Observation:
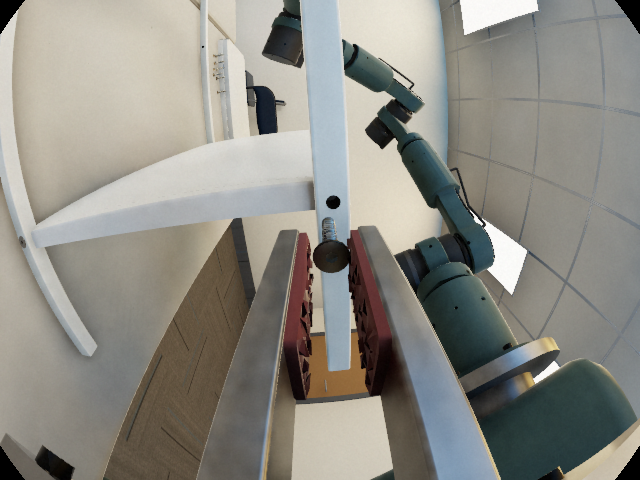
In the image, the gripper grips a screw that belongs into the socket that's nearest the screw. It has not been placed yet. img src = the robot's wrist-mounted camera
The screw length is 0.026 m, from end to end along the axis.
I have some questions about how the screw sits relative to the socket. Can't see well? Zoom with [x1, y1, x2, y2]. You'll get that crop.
[280, 160, 380, 260]
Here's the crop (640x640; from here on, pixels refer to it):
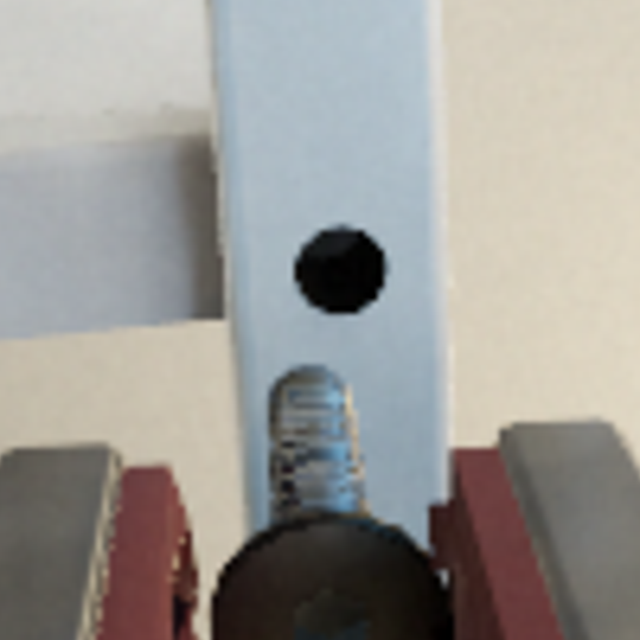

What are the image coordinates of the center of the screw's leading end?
[308, 401]

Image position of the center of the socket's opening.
[340, 271]

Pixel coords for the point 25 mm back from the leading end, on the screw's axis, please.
[329, 617]

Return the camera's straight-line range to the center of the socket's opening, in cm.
11.4 cm

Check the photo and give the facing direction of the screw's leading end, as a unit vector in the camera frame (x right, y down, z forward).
[-0.01, -0.43, 0.90]

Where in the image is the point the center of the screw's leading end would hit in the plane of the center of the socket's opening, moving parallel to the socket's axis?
[279, 283]

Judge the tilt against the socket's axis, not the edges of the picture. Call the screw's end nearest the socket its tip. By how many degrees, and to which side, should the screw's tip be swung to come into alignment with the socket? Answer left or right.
3 degrees, left

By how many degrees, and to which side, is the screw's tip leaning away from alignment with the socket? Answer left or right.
3 degrees, right

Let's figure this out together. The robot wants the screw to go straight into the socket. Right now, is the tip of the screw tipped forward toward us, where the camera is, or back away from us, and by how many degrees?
Back away from us, 2 degrees.

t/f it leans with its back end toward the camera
true
